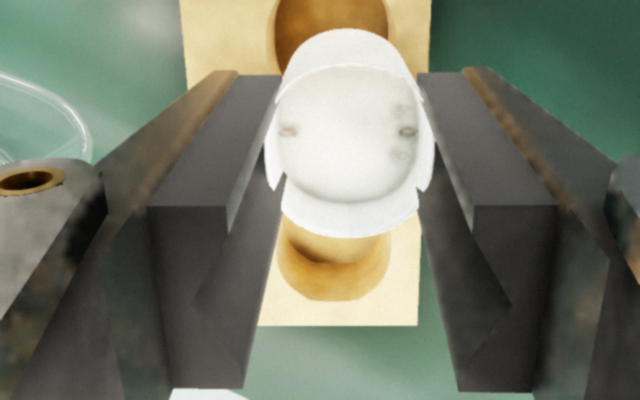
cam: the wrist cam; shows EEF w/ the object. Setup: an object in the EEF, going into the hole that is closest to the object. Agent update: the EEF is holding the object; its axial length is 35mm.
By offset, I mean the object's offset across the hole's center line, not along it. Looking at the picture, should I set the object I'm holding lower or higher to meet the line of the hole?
higher

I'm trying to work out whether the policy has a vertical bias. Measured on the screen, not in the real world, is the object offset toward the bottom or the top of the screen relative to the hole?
Bottom

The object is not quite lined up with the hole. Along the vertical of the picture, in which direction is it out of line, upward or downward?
Downward

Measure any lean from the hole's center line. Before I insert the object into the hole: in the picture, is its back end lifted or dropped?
Dropped

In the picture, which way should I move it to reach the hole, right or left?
left

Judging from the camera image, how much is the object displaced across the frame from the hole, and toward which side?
3.3 mm toward the right
